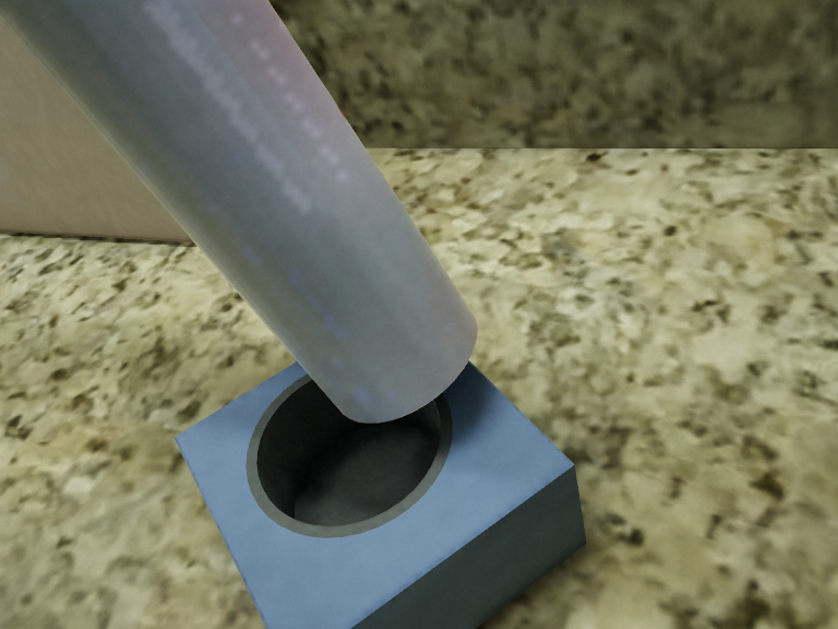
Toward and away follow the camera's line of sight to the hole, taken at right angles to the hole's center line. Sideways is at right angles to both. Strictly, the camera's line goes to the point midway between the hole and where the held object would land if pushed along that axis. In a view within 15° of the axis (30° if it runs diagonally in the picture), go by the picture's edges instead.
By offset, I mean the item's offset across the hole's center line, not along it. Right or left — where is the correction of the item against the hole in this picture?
Left

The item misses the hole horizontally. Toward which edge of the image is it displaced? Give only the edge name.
right

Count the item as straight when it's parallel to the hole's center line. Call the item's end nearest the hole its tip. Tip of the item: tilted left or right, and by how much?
Right by 13°

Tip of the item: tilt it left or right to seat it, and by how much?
Left by 13°

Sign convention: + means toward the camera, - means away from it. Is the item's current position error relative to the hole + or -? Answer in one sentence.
The error is -.

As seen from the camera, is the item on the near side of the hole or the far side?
far

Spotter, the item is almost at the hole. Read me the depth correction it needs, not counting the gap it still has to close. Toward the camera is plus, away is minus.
+4.0 mm

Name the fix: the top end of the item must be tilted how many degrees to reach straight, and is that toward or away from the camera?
15 degrees toward the camera

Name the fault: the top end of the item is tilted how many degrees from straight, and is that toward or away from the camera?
15 degrees away from the camera

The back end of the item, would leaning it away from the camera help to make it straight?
No
